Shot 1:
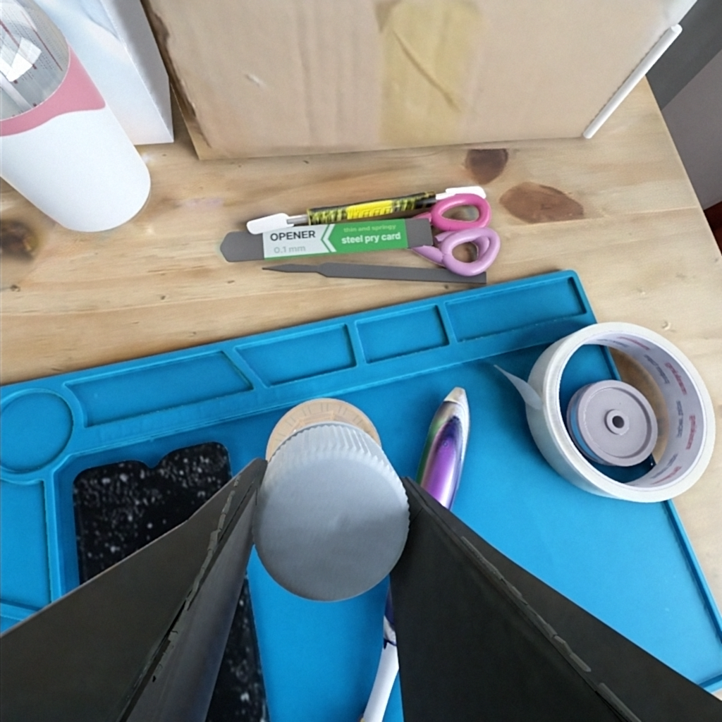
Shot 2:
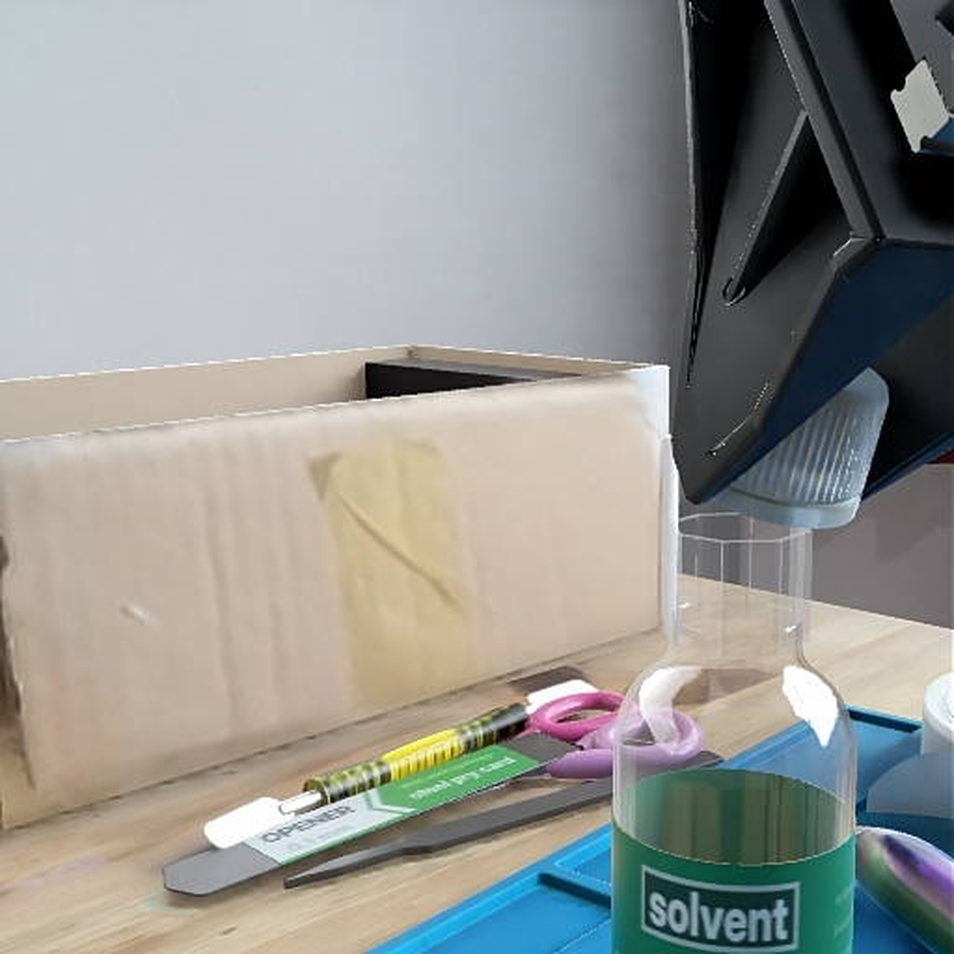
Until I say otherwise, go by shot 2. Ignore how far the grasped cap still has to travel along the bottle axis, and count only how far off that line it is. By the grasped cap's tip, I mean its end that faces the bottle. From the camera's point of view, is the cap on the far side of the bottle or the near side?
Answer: The near side

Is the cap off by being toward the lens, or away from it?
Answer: Toward the lens, 4 mm.

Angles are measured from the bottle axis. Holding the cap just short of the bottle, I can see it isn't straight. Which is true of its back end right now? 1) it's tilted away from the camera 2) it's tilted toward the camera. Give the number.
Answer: 2

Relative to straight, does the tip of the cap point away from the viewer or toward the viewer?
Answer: away

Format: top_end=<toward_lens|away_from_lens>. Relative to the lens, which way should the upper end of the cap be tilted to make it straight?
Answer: top_end=away_from_lens

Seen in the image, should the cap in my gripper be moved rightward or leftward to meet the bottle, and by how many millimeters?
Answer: Leftward, 5 mm

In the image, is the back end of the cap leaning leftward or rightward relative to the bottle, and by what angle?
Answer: Rightward, 13°

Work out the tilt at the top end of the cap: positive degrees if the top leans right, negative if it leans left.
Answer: +13°
